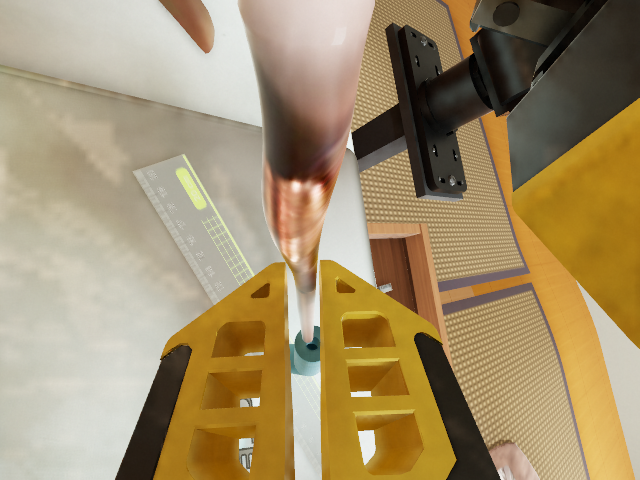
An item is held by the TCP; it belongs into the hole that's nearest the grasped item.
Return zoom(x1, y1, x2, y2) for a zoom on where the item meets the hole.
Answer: zoom(260, 270, 360, 370)
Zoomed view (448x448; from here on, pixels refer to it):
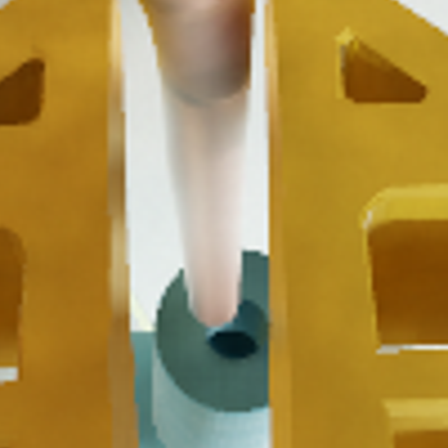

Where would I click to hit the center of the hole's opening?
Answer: (236, 328)

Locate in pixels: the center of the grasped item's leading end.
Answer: (213, 308)

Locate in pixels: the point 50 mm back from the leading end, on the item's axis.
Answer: (232, 136)

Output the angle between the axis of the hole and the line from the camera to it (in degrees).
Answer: 14°

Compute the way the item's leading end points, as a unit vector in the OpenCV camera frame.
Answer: [-0.06, 0.50, 0.87]

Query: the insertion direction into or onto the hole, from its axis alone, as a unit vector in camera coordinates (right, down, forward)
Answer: [-0.07, 0.50, 0.86]

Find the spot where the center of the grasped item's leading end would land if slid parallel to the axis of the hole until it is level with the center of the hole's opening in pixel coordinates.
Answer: (213, 310)

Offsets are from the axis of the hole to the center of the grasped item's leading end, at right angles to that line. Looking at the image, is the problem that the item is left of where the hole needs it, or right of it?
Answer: It's left of it.

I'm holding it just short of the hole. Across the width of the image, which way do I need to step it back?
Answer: To the right.

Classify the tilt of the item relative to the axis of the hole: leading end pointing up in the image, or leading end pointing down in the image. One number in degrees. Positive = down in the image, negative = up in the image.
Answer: 0

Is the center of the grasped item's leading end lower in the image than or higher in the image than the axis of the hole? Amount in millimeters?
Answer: higher, 2 mm
